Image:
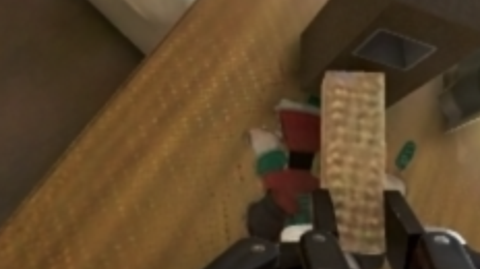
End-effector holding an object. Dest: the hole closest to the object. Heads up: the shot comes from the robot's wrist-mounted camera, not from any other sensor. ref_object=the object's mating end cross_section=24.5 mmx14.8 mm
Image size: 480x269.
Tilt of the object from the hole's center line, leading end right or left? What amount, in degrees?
right, 1 degree

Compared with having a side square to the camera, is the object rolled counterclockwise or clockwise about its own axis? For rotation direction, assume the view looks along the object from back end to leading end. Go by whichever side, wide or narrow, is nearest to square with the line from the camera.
clockwise

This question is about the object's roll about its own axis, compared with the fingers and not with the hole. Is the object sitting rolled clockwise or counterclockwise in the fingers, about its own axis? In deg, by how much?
clockwise, 1 degree

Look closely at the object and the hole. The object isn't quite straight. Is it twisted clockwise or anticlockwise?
anticlockwise

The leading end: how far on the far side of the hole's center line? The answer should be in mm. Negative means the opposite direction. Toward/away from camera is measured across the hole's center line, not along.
6.4

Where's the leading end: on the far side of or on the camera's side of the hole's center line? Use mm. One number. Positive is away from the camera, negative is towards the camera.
6.4

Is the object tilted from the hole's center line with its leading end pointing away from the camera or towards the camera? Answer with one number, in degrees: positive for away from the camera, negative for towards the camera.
-6

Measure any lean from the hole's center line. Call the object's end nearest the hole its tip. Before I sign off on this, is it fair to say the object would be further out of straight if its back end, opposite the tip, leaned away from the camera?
Yes

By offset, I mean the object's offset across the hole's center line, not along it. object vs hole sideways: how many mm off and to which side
17.8 mm, left

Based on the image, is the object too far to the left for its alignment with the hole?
Yes

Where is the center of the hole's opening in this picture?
x=393, y=51

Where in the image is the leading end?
x=351, y=79

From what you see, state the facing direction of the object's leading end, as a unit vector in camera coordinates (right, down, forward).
[0.03, -0.98, 0.17]

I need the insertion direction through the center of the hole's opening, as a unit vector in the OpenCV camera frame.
[0.04, -0.96, 0.27]

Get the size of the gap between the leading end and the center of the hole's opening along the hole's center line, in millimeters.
7.0 mm

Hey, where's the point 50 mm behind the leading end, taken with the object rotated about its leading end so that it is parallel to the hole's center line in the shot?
x=353, y=189

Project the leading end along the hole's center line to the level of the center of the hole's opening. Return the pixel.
x=351, y=64
